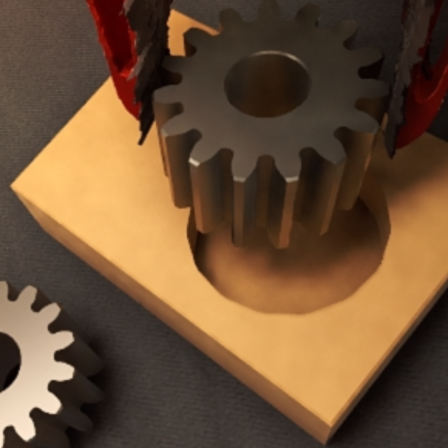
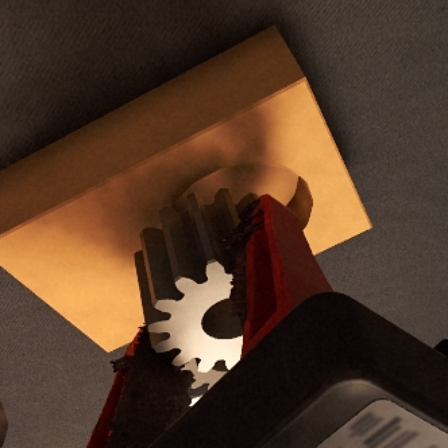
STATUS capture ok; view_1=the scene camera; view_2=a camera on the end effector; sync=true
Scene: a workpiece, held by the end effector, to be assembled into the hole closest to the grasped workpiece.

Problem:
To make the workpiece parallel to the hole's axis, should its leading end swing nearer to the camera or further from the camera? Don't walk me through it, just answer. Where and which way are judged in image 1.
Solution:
further
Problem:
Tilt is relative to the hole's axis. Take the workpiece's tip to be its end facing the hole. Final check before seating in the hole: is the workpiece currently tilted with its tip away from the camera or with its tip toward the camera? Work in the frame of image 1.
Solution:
It is tilted with its tip 3° toward the camera.
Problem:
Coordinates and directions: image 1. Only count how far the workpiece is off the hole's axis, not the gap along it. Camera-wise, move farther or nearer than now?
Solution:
Nearer
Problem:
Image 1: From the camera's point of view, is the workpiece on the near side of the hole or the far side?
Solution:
The far side.
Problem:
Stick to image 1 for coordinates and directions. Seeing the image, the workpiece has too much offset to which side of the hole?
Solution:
The left
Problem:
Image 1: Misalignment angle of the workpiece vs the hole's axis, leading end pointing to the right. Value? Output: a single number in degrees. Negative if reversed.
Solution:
-4
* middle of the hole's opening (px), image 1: [284, 222]
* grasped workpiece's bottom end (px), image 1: [262, 164]
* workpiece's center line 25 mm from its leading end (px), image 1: [267, 85]
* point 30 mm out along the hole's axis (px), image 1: [283, 148]
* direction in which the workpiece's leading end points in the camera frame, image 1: [0.18, 0.42, 0.89]
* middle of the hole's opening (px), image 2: [240, 220]
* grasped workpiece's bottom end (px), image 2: [210, 248]
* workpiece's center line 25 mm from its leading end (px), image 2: [231, 316]
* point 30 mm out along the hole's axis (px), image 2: [269, 302]
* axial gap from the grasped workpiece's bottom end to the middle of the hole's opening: 9.1 mm
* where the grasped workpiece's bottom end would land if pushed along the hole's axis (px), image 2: [204, 224]
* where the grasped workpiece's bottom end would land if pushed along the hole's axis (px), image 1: [263, 185]
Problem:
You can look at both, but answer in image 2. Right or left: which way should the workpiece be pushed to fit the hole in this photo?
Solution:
It should be pushed to the right.
